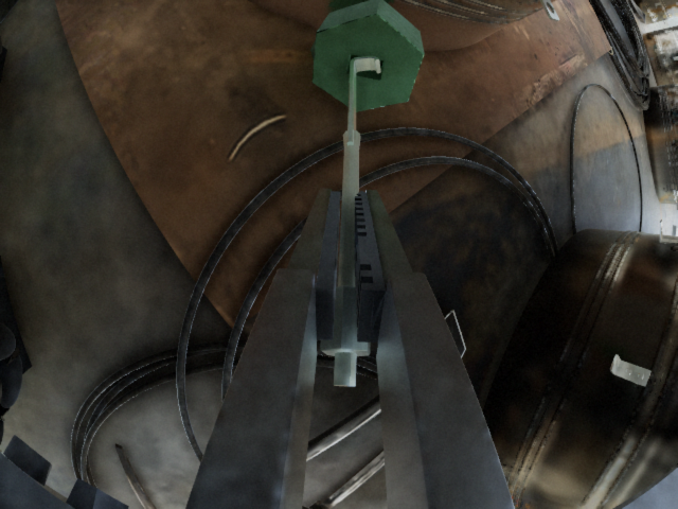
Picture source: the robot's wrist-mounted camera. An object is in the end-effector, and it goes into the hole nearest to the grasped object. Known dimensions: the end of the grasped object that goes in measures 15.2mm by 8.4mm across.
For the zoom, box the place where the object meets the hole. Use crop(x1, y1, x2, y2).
crop(310, 20, 420, 130)
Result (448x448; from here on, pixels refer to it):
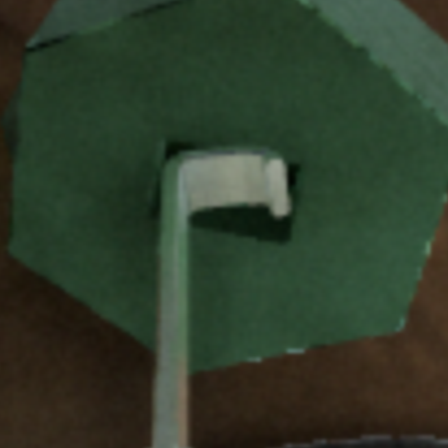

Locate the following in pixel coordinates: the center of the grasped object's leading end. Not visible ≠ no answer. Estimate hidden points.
(224, 173)

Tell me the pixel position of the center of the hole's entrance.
(225, 192)

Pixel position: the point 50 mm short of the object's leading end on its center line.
(236, 384)

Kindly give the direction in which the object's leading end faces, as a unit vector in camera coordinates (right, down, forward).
[0.04, -0.88, 0.47]

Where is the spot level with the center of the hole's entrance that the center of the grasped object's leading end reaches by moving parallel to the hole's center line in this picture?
(225, 169)

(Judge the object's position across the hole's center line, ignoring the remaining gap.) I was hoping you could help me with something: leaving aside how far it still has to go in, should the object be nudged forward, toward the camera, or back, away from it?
back

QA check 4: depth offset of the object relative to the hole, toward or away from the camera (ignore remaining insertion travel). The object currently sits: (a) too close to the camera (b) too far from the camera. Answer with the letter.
a

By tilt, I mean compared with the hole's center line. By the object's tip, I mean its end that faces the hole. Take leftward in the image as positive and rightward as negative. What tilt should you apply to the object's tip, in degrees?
-6.1°

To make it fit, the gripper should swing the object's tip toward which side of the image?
Right

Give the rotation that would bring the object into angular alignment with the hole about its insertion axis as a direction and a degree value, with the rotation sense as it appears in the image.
clockwise 17.4 deg

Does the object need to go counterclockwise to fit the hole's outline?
No

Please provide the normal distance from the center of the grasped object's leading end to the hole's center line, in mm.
3.6 mm
